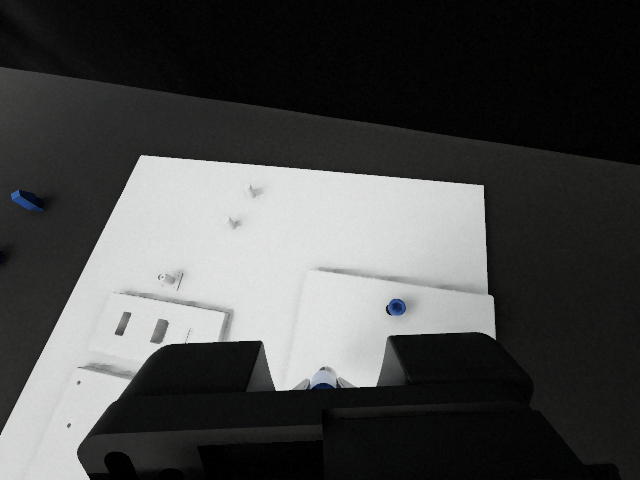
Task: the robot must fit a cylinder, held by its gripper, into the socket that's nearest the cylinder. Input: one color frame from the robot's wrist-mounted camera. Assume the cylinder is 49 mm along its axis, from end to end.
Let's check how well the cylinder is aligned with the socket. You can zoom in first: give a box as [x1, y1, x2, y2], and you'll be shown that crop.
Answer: [280, 350, 380, 450]
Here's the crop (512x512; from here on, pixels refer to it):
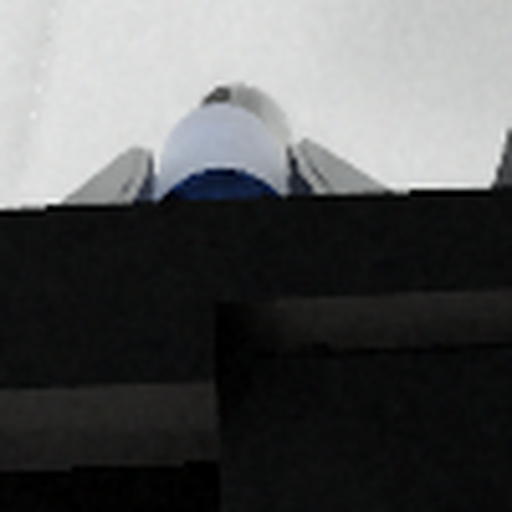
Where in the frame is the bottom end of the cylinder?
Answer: (222, 171)
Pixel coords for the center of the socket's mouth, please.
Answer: (237, 146)
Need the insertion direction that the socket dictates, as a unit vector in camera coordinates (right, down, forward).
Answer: [0.10, 0.37, 0.92]
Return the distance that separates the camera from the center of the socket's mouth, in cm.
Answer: 22.7 cm
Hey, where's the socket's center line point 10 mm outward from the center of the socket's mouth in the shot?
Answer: (232, 154)
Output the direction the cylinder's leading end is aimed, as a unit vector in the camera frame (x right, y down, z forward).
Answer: [0.01, 0.33, 0.94]
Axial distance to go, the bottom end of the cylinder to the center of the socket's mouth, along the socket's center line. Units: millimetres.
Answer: Can't tell exactly when looking along the axis: roughly 20 to 44 mm. A side view would settle it.
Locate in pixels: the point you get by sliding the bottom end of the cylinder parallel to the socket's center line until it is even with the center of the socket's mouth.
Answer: (241, 146)
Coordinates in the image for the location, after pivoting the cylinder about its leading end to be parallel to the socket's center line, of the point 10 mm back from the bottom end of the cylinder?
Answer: (214, 182)
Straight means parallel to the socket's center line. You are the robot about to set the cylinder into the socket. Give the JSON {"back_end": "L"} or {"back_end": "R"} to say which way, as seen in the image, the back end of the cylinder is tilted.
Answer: {"back_end": "R"}
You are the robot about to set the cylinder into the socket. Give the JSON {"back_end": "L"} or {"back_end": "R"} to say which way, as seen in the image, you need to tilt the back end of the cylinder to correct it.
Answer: {"back_end": "L"}
